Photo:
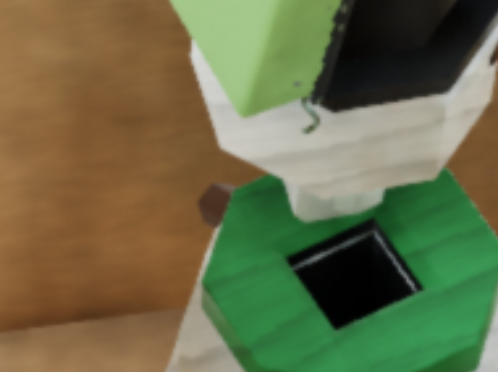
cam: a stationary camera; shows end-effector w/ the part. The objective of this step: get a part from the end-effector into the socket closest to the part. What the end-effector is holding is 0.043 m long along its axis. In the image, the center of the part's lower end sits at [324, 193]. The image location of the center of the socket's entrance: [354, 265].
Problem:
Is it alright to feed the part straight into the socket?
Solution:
No. Tilt the part's tail end 4° to the left, pivoting on its lower end. Roll it 14° anticlockwise, as seen from its tail end. Shift the part 2.7 mm to the right and 7.1 mm nearer to the camera. Then guide it straight in.

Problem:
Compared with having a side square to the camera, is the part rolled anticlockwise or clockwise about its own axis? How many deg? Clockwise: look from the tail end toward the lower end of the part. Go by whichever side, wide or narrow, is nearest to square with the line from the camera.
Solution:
22° anticlockwise
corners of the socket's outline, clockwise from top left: [274, 246], [376, 199], [435, 283], [332, 331]
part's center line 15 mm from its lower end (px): [338, 92]
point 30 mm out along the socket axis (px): [357, 57]
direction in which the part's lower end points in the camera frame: [-0.08, 0.56, 0.83]

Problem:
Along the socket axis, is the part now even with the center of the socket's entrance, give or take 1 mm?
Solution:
yes
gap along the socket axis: 0.7 mm
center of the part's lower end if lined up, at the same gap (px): [354, 260]
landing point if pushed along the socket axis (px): [324, 198]
